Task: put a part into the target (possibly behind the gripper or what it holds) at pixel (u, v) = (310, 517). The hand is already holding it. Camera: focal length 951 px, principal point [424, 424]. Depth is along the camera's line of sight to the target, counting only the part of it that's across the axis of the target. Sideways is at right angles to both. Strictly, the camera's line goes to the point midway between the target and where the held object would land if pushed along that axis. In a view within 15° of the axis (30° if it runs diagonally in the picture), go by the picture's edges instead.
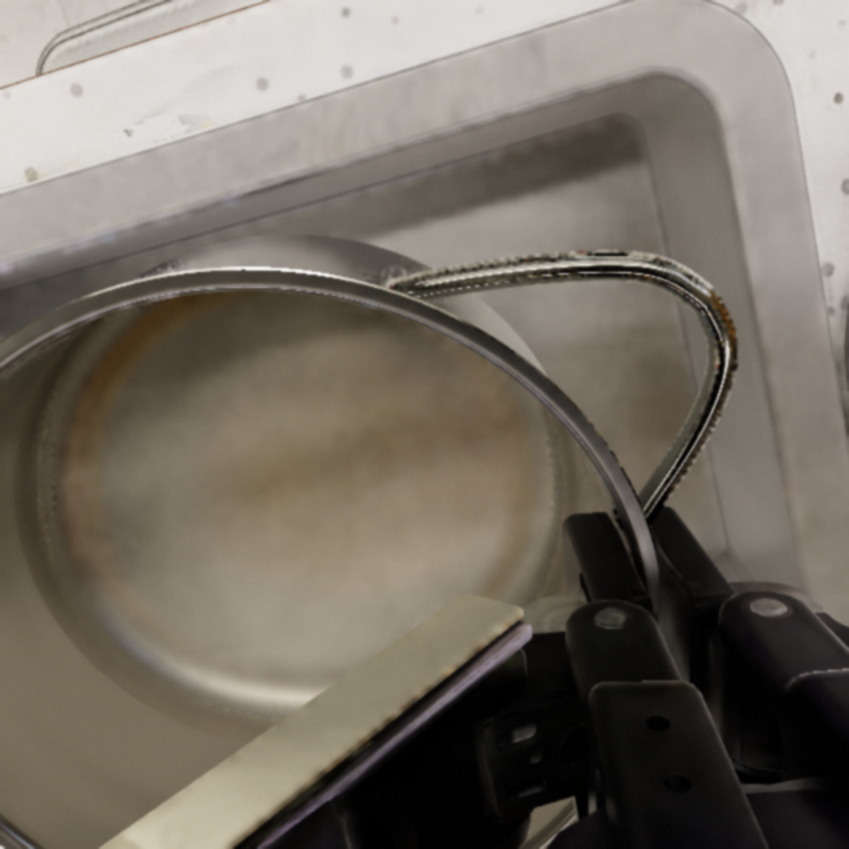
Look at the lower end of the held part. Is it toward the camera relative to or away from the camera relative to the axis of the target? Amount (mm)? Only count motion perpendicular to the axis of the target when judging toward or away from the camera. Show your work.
Leading end at [308, 491], target at [310, 517]
Gap along the axis ≈ 19.4 mm
Pushed straight in, it lands at [325, 460]
Its miss has a component of 58.2 px toward the camera
Scale that way ≈ 3.68 px/mm
Offset = 58.2 / 3.68 = 15.8 mm
Final answer: Toward, 15.8 mm
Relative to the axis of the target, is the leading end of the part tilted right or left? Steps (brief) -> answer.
Leading end at [308, 491]
50 mm back along its center line: [280, 616]
If it were straight, that would be at [247, 602]
The difference has a component of 36.2 px right
At about 5.73 px/mm, that's 36.2 / 5.73 = 6.3 mm
Its rear end leans asin(6.3 / 50) = 7° that way, so its leading end points left
Final answer: Left
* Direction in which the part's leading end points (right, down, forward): [-0.02, -0.38, 0.93]
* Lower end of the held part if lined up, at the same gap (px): [292, 553]
